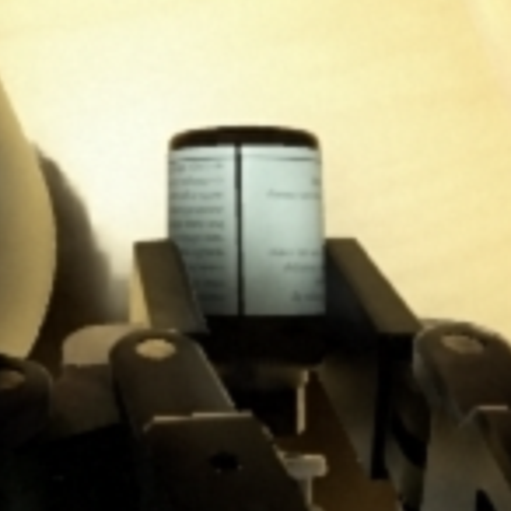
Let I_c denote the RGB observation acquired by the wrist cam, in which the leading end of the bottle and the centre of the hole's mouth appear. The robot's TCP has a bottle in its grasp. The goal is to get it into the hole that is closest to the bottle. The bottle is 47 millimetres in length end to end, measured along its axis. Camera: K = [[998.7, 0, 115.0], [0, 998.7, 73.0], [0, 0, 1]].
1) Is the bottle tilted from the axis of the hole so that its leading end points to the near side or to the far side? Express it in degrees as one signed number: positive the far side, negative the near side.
8
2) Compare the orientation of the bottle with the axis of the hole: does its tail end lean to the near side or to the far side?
Near side
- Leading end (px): (248, 428)
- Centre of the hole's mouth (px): (248, 455)
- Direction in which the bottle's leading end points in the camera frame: [0.00, 0.98, -0.18]
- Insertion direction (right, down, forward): [-0.01, 0.95, -0.31]
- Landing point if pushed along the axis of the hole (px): (249, 458)
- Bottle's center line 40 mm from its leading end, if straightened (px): (240, 181)
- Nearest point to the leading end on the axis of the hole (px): (247, 427)
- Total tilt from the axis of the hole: 8°
